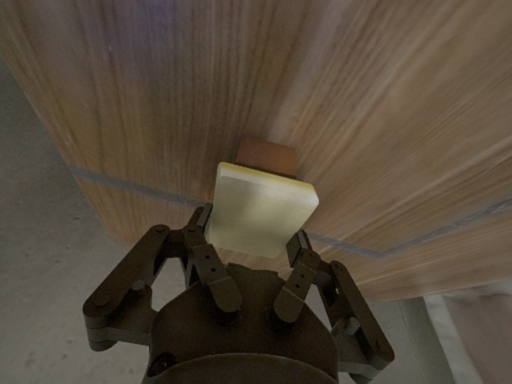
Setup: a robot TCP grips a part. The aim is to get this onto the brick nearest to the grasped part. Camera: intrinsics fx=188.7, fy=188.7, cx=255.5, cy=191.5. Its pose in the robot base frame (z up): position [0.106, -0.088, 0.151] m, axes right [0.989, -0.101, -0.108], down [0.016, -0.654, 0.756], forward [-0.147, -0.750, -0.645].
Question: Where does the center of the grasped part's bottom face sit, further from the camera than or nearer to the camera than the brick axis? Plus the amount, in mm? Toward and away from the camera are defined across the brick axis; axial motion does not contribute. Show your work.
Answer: Leading end at [252, 212], brick at [253, 204]
Gap along the axis ≈ 15.1 mm
Pushed straight on, it lands at [254, 199]
Its miss has a component of 5.3 px nearer to the camera
Scale that way ≈ 0.61 px/mm
Offset = 5.3 / 0.61 = 8.7 mm
Answer: Nearer, 8.7 mm
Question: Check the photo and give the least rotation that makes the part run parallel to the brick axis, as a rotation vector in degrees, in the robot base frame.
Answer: [2, -1, 0]
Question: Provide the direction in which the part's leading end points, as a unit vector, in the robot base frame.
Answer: [-0.02, -0.04, -1.00]
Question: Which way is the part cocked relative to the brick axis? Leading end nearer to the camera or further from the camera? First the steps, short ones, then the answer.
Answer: If it were straight, the part would be seen about 56° from end-on
It's seen about 53° from end-on
Its rear end leans 56 - 53 = 3° nearer to the camera, so its leading end points further from the camera
Answer: Further
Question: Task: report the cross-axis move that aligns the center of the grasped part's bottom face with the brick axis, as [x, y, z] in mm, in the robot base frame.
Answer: [-1.6, -8.5, 0.0]
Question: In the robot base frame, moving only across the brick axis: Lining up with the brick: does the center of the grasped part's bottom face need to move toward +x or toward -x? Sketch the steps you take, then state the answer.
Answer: Move to the right ≈ 0.2 mm, along [0.98, -0.20, 0.00]
Move further from the camera ≈ 8.6 mm, along [-0.20, -0.98, 0.00]
x: 0.2 × 0.98 + 8.6 × -0.2 = -1.5 mm
Answer: -x
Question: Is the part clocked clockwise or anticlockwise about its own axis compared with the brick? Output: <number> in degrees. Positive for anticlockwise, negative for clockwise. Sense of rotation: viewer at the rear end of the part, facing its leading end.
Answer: -1
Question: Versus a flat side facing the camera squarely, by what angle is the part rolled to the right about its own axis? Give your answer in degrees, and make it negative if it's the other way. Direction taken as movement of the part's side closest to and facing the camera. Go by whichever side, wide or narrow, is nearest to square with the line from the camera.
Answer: 9
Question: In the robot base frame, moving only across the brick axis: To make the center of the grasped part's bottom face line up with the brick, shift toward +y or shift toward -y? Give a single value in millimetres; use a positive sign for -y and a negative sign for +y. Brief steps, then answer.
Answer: Move to the right ≈ 0.2 mm, along [0.98, -0.20, 0.00]
Move further from the camera ≈ 8.6 mm, along [-0.20, -0.98, 0.00]
y: 0.2 × -0.2 + 8.6 × -0.98 = -8.5 mm
Answer: 8.5
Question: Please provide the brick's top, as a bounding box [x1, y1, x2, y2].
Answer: [223, 160, 297, 232]
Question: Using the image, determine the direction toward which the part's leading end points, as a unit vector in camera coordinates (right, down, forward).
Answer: [0.10, -0.73, 0.68]
